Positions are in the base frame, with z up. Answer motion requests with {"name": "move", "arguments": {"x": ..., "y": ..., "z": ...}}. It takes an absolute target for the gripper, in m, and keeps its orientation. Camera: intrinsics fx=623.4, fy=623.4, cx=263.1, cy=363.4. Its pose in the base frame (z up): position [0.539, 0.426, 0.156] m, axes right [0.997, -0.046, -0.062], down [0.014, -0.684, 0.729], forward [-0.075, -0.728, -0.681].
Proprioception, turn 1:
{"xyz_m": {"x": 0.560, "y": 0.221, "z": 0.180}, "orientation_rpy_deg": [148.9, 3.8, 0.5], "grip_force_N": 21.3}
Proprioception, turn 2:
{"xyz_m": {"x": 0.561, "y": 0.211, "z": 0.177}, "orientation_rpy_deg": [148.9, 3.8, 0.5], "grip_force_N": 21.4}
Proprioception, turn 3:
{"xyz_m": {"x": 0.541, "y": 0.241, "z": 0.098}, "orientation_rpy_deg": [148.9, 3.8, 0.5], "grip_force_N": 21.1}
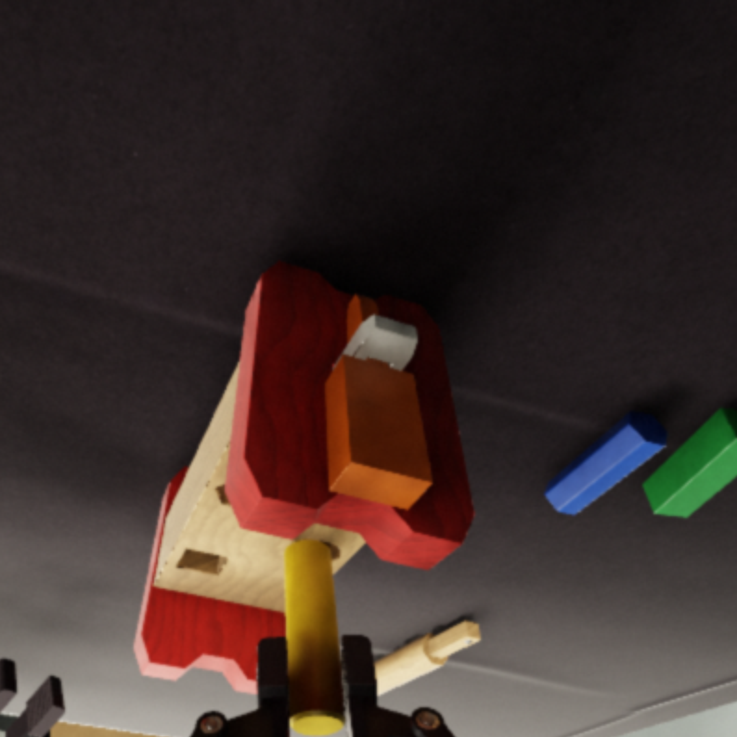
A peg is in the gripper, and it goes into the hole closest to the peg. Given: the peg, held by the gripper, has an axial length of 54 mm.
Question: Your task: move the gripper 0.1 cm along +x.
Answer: {"name": "move", "arguments": {"x": 0.542, "y": 0.241, "z": 0.098}}

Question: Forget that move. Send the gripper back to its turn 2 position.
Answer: {"name": "move", "arguments": {"x": 0.561, "y": 0.211, "z": 0.177}}
